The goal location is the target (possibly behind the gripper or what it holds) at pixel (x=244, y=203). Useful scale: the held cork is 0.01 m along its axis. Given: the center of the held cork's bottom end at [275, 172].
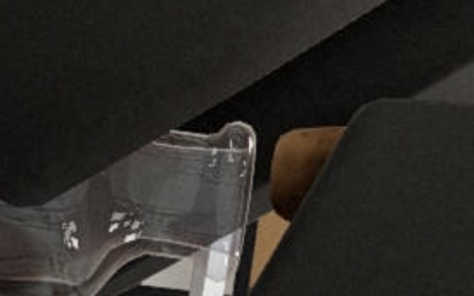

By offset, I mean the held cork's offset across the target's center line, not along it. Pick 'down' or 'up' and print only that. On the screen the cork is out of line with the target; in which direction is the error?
up
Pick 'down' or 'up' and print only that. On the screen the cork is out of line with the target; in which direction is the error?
up
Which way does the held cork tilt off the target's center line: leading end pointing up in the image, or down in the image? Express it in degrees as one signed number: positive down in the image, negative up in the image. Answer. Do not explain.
0
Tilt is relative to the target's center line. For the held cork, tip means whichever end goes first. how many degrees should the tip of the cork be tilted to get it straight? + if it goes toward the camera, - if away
+14°
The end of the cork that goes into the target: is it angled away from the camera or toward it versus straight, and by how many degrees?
Away from the camera, 14°
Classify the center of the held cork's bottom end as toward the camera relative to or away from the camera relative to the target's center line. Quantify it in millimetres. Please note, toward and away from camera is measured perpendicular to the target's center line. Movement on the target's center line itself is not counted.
Hard to tell from this view: probably between 15 mm toward and 3 mm toward. I'd look again from closer, or from another side.
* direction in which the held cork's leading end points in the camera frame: [-0.97, -0.06, 0.22]
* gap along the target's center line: 2 mm
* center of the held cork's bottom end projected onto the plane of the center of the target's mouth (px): [243, 168]
